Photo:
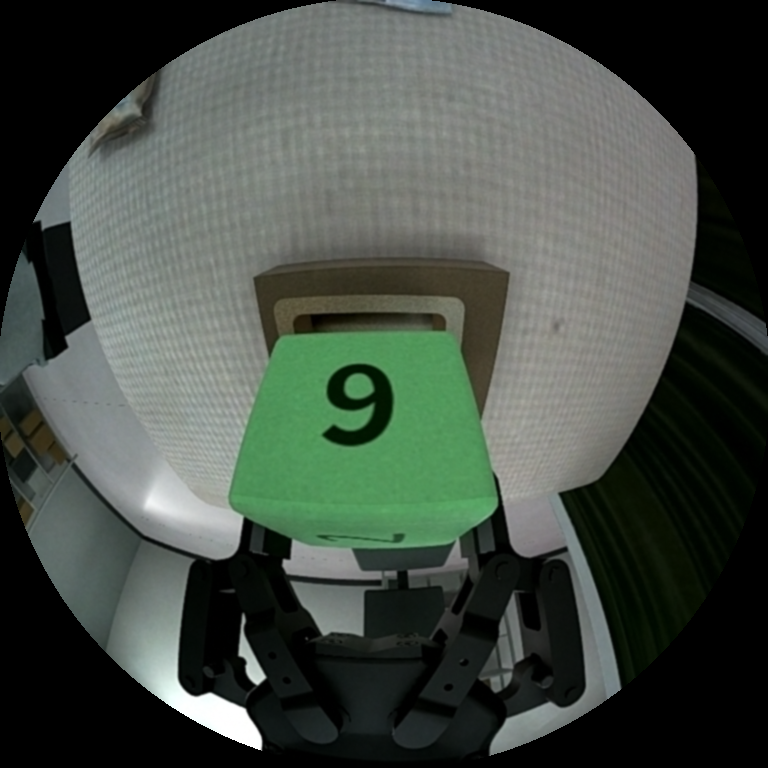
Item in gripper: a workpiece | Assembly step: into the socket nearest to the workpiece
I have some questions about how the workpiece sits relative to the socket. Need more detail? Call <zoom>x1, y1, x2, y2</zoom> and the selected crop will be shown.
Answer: <zoom>180, 190, 560, 570</zoom>
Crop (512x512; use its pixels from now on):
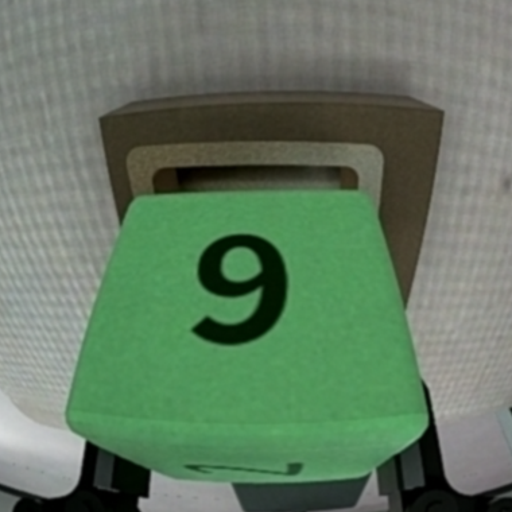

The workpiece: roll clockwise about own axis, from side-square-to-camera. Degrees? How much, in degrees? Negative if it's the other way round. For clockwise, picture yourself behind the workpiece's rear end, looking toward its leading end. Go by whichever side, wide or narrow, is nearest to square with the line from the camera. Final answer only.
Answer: -4.5

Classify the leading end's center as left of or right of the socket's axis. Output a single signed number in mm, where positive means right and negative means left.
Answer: -0.3

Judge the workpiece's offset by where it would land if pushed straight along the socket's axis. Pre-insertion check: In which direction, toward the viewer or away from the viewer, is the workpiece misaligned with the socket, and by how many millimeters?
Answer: Toward the viewer, 5.5 mm

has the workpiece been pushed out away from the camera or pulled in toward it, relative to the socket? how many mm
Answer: pulled in toward the camera, 5.5 mm

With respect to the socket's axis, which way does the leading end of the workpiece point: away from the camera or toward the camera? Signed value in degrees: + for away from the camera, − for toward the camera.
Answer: -15.7

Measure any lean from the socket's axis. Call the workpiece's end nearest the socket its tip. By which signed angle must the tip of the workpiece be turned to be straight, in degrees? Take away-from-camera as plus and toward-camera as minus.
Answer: +15.7°

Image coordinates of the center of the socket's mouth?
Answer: (259, 252)

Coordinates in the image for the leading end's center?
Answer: (257, 264)

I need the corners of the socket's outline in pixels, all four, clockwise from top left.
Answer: (150, 168), (363, 162), (345, 318), (181, 322)

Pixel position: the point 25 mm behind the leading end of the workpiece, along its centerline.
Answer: (256, 324)

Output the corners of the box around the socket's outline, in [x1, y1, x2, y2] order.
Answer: [150, 162, 363, 322]

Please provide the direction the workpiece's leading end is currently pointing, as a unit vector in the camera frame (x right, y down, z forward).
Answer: [-0.02, -0.76, 0.65]

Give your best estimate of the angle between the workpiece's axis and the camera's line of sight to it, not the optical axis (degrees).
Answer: 49.6

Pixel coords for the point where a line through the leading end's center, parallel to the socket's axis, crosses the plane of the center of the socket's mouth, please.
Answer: (258, 241)

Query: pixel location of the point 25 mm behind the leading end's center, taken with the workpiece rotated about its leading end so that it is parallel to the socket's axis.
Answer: (256, 310)
